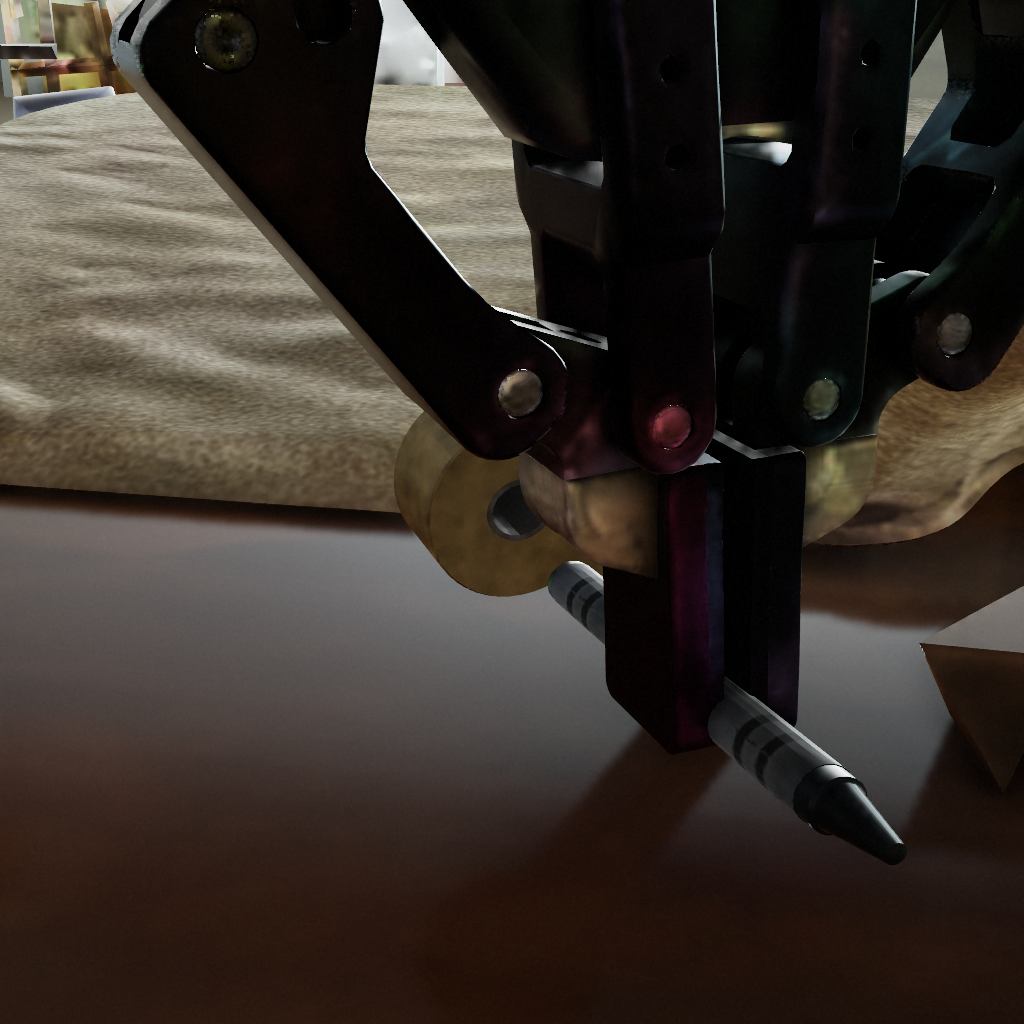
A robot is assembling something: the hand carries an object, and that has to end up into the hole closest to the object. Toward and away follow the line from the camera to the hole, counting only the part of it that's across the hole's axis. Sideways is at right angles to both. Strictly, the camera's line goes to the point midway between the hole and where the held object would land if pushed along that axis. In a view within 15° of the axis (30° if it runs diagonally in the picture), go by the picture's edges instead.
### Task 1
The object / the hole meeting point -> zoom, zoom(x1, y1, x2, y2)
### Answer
zoom(440, 460, 640, 660)
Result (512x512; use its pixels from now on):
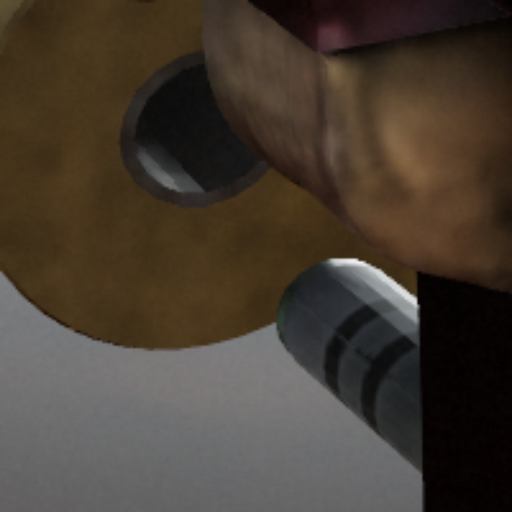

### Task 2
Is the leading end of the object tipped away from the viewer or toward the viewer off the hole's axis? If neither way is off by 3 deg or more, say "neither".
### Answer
away

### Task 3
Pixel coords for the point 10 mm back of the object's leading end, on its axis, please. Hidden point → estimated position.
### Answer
(394, 364)

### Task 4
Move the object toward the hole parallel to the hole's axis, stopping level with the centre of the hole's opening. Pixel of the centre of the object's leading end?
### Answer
(174, 142)

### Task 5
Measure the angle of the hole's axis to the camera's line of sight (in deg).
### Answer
32 deg

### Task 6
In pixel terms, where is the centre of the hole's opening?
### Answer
(206, 128)

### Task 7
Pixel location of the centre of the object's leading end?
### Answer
(331, 310)

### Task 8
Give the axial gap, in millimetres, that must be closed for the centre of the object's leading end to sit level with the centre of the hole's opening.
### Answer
26.5 mm
